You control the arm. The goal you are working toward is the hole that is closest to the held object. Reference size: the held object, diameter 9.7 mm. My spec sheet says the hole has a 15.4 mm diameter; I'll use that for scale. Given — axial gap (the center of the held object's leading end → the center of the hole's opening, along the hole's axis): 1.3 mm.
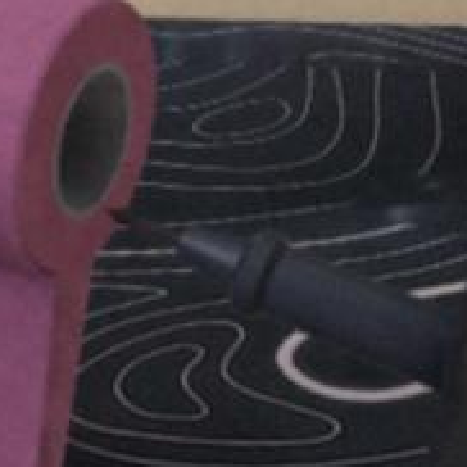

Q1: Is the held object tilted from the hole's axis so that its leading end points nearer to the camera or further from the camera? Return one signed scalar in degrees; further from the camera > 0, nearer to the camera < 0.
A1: -4

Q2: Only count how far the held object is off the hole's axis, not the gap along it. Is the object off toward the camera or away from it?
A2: away

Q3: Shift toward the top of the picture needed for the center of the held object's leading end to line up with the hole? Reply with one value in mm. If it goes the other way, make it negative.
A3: +7

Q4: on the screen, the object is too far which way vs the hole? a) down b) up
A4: a
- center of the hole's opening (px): (95, 142)
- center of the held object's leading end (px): (105, 209)
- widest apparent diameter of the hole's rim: 144 px
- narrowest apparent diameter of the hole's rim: 62 px
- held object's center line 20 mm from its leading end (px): (267, 277)
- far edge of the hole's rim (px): (122, 152)
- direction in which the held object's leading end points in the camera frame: [-0.87, -0.39, 0.30]
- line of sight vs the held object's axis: 70°
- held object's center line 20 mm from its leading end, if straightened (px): (271, 258)
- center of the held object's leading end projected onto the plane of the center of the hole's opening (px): (95, 206)
